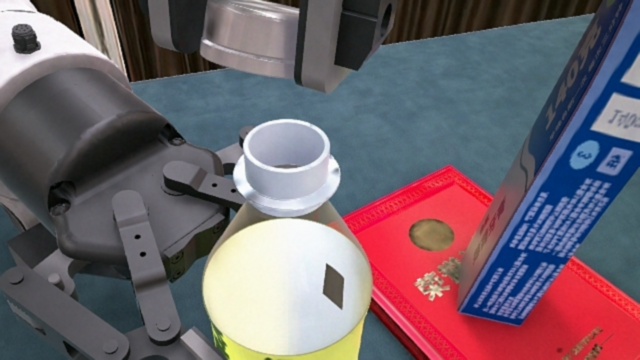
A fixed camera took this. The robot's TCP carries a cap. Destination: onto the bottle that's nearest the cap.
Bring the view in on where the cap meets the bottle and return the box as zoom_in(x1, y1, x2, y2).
zoom_in(100, 0, 420, 320)
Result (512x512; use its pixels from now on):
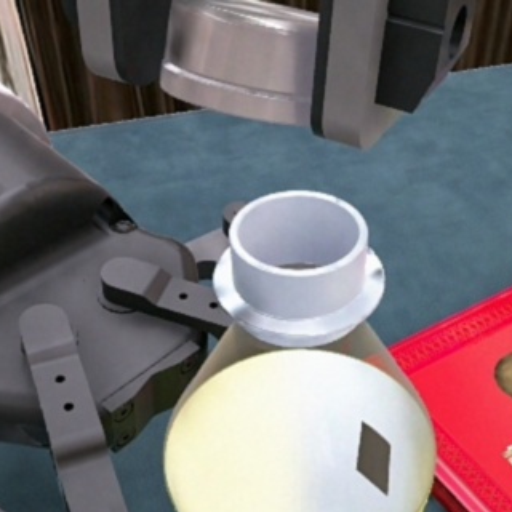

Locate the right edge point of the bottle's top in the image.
(368, 228)

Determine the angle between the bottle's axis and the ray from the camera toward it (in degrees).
52

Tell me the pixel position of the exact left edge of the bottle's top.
(228, 230)

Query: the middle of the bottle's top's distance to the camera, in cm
14.9 cm

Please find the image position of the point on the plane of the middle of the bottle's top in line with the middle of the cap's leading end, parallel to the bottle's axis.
(266, 271)

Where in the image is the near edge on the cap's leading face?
(264, 122)

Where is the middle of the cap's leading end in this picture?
(259, 100)

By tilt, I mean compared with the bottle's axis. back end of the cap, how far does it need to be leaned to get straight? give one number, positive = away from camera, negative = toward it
-19°

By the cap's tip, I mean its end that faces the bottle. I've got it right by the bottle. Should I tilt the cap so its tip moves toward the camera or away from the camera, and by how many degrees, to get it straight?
Tip away from the camera, 19°

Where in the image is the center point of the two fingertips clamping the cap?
(256, 42)

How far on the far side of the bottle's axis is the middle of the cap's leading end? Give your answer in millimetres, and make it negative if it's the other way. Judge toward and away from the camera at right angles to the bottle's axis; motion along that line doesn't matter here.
-11.3

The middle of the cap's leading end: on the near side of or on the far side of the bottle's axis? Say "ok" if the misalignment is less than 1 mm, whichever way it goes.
near side

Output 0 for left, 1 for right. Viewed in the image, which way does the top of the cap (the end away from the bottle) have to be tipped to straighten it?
0

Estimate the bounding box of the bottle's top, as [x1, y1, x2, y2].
[228, 188, 367, 275]

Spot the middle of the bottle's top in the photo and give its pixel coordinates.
(298, 229)
